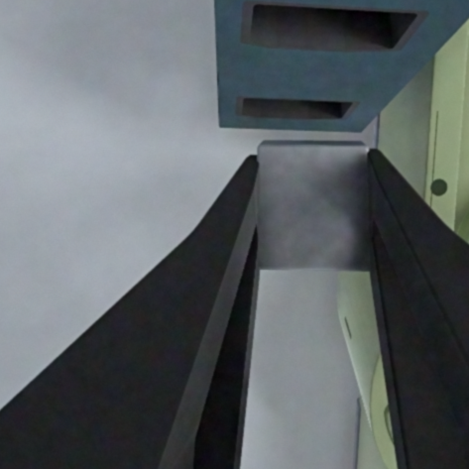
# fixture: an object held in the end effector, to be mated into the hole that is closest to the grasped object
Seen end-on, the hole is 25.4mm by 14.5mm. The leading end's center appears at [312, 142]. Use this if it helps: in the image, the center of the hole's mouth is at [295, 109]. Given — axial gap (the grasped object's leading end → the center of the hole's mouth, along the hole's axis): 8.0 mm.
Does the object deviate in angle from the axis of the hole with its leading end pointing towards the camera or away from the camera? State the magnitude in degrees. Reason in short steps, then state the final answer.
If it were straight, the object would be seen about 76° from end-on
It's seen about 95° from end-on
Its rear end leans 95 - 76 = 19° away from the camera, so its leading end points towards the camera
=> 19° towards

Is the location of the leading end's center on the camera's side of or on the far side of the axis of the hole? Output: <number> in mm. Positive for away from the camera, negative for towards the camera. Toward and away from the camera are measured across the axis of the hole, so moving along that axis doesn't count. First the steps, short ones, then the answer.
Leading end at [312, 142], hole at [295, 109]
Gap along the axis ≈ 8.0 mm
Pushed straight in, it lands at [311, 108]
Its miss has a component of 0.8 px towards the camera
Scale that way ≈ 1.28 px/mm
Offset = 0.8 / 1.28 = 0.6 mm
=> -0.6

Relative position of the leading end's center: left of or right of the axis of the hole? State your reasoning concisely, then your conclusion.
Leading end at [312, 142], hole at [295, 109]
Gap along the axis ≈ 8.0 mm
Pushed straight in, it lands at [311, 108]
Its miss has a component of 16.5 px right
Scale that way ≈ 4.15 px/mm
Offset = 16.5 / 4.15 = 4.0 mm
=> right

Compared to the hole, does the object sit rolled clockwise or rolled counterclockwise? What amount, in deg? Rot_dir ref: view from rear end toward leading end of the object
9° counterclockwise

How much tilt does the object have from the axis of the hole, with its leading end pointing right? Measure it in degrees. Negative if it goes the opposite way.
1

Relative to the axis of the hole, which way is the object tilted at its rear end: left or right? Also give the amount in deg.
1° left

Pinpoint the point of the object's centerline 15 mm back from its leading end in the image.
[313, 211]

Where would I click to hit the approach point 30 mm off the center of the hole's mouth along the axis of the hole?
[296, 248]

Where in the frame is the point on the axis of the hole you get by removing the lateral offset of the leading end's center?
[295, 143]

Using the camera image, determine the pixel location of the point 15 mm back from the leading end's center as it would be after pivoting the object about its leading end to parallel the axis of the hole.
[314, 212]
